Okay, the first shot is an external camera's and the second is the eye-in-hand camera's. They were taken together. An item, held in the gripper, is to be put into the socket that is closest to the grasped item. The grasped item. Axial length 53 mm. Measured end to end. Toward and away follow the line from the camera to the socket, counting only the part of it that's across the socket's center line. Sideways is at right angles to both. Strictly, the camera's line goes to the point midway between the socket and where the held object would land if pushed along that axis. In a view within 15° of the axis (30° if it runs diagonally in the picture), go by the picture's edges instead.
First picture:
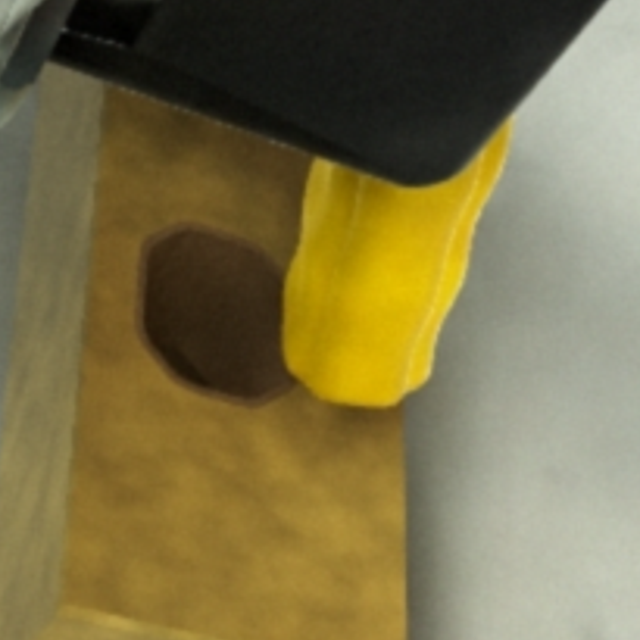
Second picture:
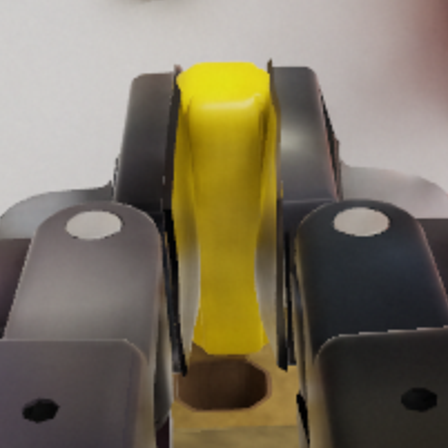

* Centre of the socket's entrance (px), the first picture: [219, 312]
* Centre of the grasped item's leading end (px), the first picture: [350, 347]
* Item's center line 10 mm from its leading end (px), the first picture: [375, 261]
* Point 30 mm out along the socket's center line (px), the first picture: [421, 55]
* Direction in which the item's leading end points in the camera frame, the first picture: [-0.23, 0.53, 0.82]
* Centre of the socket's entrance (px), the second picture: [221, 385]
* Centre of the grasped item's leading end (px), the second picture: [232, 334]
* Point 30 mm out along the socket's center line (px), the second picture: [217, 217]
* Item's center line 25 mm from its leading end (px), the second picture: [228, 230]
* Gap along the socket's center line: 3.1 mm
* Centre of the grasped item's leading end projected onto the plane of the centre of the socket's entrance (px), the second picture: [233, 349]
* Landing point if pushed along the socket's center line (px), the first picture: [331, 369]
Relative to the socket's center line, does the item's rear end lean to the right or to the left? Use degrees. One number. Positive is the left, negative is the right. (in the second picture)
1
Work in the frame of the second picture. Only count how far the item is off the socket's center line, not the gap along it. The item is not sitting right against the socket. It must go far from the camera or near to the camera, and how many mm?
Near to the camera, by 9.1 mm.
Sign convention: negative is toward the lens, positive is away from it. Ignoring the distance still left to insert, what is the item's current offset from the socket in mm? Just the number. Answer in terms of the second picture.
9.1
